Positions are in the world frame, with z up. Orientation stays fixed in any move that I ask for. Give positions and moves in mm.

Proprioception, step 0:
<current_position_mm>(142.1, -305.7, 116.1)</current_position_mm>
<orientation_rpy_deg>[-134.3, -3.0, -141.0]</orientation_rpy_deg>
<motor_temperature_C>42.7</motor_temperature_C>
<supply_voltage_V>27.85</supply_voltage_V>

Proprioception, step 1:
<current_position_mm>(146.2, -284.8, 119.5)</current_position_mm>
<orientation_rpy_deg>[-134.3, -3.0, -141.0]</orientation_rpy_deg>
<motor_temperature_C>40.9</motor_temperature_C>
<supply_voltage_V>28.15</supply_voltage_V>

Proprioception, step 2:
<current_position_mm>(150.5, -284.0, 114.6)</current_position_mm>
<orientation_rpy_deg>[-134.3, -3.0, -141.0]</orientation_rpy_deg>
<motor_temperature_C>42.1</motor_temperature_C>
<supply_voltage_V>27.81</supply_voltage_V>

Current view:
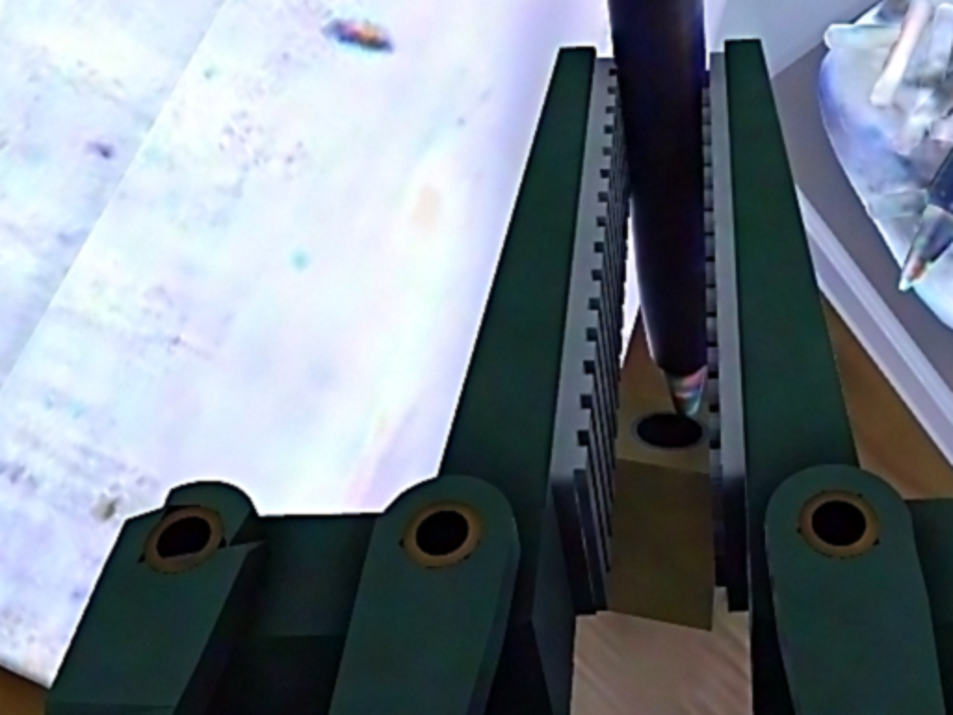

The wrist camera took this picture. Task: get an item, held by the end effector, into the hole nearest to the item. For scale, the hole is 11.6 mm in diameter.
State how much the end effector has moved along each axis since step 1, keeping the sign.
(4.3, 0.8, -4.9)
